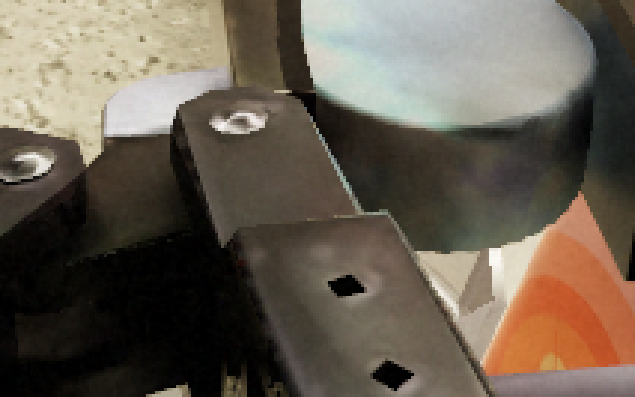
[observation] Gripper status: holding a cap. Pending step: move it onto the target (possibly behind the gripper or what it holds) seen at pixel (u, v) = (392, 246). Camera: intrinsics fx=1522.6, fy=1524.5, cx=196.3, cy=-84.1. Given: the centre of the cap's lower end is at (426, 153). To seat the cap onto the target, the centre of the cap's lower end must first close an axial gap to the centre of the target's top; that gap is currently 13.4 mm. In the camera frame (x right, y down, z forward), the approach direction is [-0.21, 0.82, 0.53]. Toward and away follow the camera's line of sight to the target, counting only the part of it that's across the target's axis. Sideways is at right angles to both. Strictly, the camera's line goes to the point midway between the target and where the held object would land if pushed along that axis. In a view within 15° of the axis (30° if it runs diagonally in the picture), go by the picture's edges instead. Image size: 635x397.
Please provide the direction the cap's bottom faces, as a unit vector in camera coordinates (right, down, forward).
[0.00, 0.88, 0.47]

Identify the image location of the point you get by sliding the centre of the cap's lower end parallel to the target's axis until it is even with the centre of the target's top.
(390, 243)

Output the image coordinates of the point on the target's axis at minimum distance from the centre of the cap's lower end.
(428, 156)

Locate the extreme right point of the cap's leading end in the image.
(583, 187)

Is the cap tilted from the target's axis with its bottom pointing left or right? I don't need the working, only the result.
Right

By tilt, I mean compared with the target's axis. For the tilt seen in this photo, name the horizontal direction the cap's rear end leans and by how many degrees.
Left, 13°

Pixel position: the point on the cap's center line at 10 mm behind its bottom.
(432, 73)

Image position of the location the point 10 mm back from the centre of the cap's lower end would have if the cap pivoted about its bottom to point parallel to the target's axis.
(454, 80)

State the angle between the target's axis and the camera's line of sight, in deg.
49°

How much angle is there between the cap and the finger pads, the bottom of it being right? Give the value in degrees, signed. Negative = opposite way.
0
